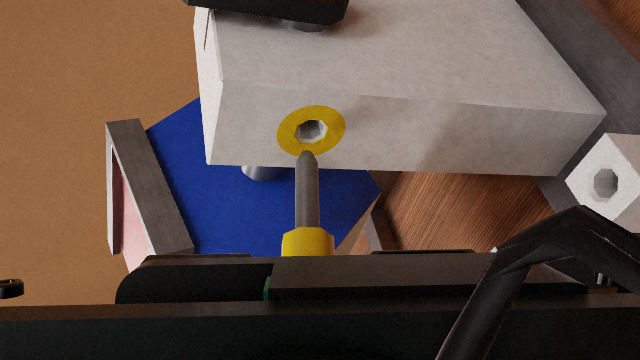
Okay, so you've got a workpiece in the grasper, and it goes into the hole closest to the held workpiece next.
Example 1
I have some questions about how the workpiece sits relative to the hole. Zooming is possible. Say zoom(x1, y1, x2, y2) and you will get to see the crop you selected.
zoom(220, 80, 370, 230)
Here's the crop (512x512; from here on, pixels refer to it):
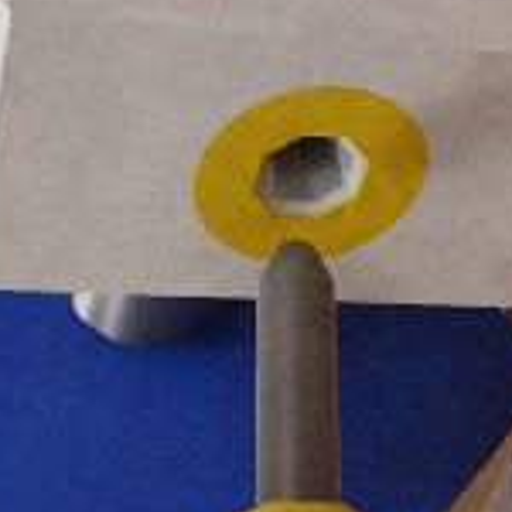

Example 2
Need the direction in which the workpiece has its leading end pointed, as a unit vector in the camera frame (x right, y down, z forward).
[-0.02, -0.80, 0.60]

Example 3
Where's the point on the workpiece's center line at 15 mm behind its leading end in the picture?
[297, 364]

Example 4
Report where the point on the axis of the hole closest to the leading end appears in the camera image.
[327, 234]

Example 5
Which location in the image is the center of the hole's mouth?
[311, 178]

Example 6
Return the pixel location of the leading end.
[295, 250]

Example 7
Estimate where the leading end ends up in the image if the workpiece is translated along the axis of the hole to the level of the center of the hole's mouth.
[280, 193]

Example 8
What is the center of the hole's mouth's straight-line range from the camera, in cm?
20.1 cm

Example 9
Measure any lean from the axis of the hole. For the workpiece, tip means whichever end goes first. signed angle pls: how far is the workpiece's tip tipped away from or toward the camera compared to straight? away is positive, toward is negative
-2°

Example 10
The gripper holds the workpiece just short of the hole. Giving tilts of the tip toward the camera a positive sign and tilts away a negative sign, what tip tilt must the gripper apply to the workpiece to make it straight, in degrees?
-2°

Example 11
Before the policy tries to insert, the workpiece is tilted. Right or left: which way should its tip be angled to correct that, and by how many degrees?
Left, 11 degrees

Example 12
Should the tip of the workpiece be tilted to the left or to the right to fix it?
The tip should be tilted to the left.

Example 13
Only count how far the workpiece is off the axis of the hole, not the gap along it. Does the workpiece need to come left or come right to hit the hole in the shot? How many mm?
Right, 3.7 mm

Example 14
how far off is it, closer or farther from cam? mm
farther, 0.9 mm

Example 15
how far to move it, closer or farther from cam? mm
closer, 0.9 mm
